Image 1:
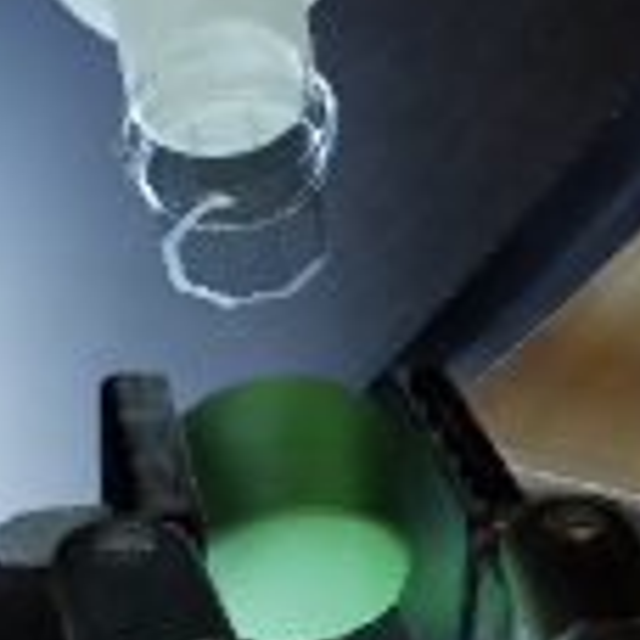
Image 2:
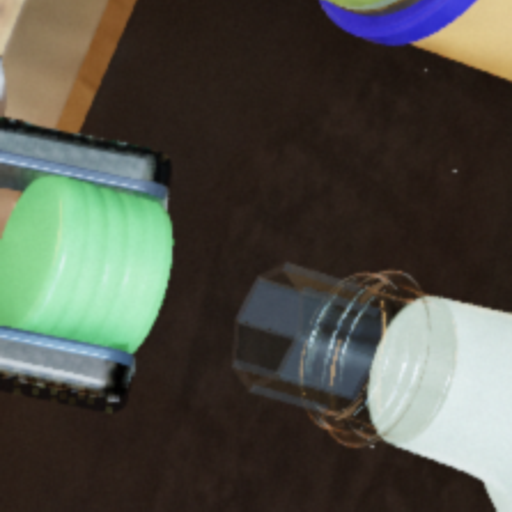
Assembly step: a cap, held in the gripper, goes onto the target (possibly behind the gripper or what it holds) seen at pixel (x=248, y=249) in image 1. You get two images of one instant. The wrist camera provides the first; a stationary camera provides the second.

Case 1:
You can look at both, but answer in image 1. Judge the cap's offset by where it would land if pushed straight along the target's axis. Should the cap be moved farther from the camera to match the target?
No
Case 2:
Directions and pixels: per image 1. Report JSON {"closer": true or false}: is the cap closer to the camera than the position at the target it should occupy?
{"closer": false}
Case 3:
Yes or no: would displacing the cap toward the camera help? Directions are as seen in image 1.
Yes
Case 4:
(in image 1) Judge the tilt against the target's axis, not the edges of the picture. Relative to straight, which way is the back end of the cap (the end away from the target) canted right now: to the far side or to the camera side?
Camera side
